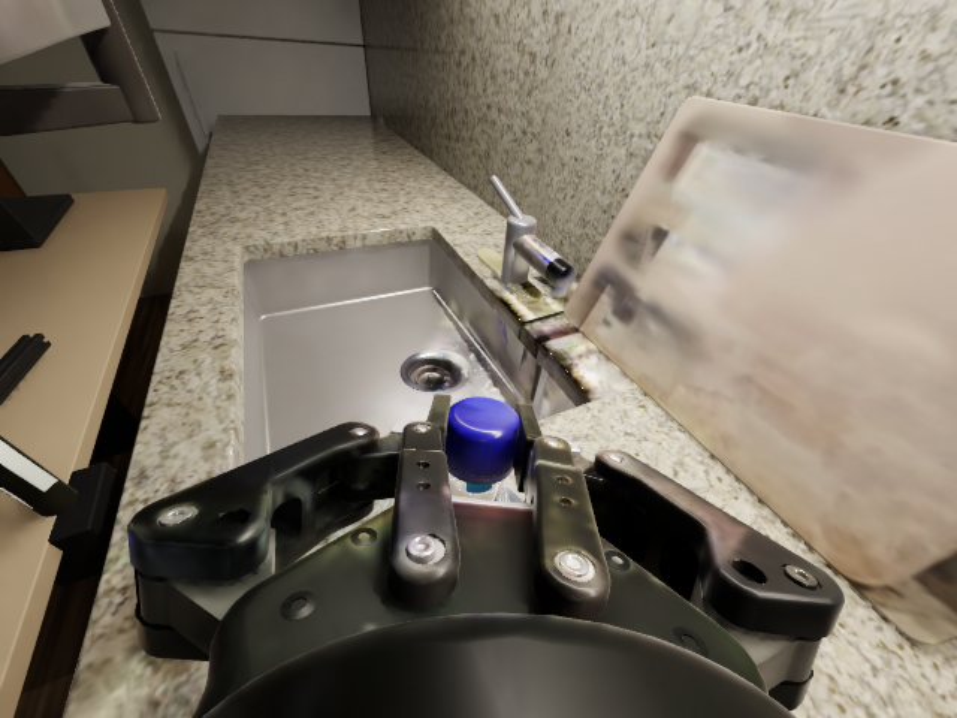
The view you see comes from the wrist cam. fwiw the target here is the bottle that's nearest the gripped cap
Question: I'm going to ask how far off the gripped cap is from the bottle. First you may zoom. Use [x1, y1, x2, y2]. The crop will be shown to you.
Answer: [410, 380, 560, 530]
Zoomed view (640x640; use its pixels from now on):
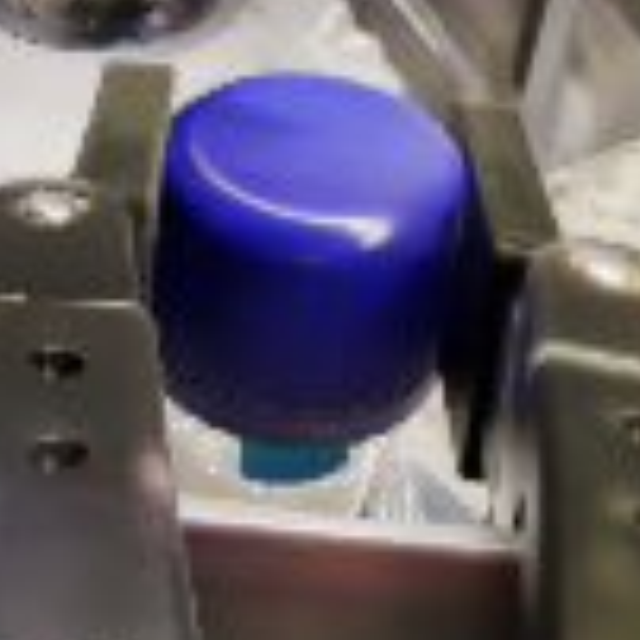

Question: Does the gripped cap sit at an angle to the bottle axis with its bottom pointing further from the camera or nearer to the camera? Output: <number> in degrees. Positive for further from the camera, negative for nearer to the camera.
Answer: -16

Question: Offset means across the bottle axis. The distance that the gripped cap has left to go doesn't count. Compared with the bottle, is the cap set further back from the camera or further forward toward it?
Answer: Further back
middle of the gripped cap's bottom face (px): (291, 337)
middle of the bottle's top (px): (279, 385)
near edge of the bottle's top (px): (265, 502)
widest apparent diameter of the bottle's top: 247 px
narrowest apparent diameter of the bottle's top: 218 px
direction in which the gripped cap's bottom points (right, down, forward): [-0.09, 0.90, 0.43]
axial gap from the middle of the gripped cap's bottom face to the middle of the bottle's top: 6.0 mm
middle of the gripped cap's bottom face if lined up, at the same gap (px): (283, 352)
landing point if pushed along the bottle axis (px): (287, 371)
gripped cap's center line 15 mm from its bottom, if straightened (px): (302, 246)
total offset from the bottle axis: 1.9 mm
